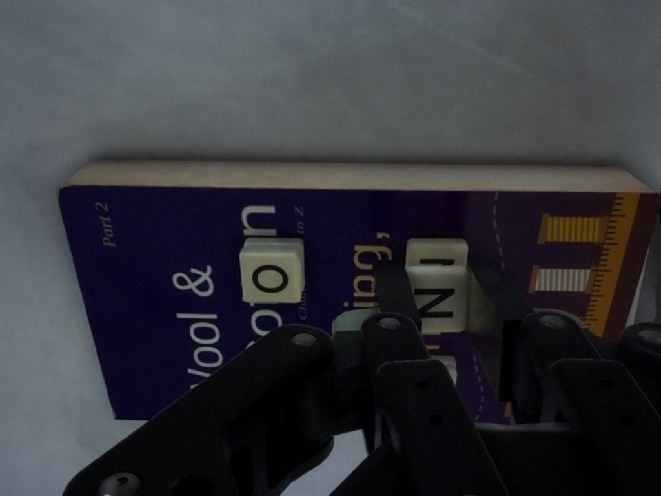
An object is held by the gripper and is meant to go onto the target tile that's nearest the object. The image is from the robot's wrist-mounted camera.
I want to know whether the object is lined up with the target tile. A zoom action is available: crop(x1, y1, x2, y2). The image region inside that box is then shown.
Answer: crop(380, 190, 540, 350)
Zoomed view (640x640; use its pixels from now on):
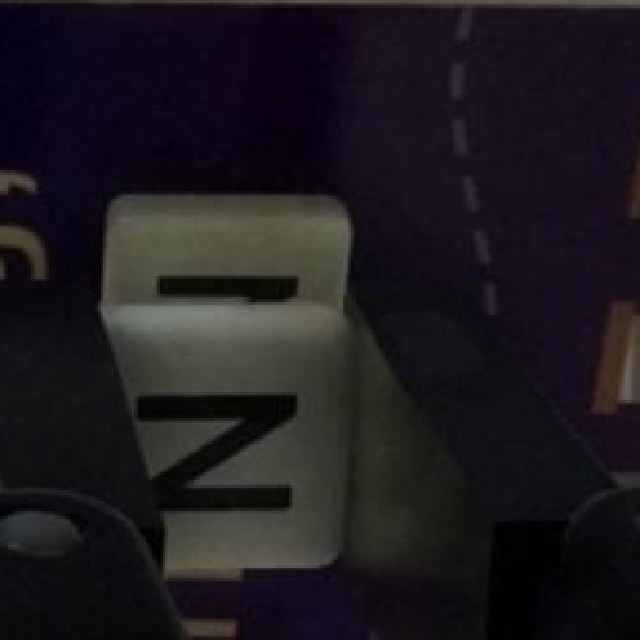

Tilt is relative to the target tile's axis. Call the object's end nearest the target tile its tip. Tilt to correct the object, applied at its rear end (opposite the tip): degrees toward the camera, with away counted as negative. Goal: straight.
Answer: -9°

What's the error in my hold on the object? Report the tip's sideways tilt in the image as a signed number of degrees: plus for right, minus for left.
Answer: -4°

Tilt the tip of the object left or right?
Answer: Right

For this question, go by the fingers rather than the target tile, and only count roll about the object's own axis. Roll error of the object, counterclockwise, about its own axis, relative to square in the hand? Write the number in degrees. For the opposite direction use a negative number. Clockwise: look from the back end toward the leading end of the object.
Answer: +1

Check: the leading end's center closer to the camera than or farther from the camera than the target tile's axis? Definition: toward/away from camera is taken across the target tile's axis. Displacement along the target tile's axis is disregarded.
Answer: closer

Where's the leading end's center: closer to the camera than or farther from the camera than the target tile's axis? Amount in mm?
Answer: 6.2 mm closer

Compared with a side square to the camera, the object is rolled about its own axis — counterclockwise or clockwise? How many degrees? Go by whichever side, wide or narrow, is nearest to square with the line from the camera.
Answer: 20 degrees clockwise
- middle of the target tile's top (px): (224, 322)
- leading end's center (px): (205, 425)
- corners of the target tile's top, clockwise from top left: (110, 217), (357, 219), (333, 422), (98, 419)
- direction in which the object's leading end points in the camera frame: [0.00, -0.35, 0.94]
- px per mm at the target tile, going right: 12.5
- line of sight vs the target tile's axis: 33 degrees
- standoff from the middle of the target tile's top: 22.7 mm
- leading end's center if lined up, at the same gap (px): (258, 487)
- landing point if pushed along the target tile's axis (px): (175, 264)
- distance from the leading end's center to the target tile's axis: 6.8 mm
